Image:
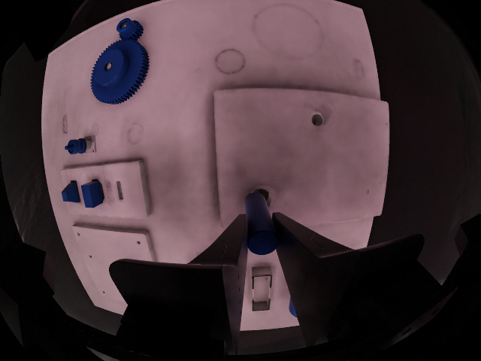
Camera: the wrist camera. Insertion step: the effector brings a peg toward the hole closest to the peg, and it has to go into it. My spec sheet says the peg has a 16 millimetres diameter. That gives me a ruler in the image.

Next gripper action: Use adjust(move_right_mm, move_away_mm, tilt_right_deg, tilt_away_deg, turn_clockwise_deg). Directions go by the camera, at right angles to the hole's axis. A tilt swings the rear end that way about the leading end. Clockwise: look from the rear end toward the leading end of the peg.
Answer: adjust(4.0, 0.4, 1, -6, 0)
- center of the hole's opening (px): (259, 200)
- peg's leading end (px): (254, 201)
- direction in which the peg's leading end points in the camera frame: [-0.02, -0.32, 0.95]
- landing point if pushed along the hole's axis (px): (254, 201)
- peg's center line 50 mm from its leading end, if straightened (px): (262, 235)
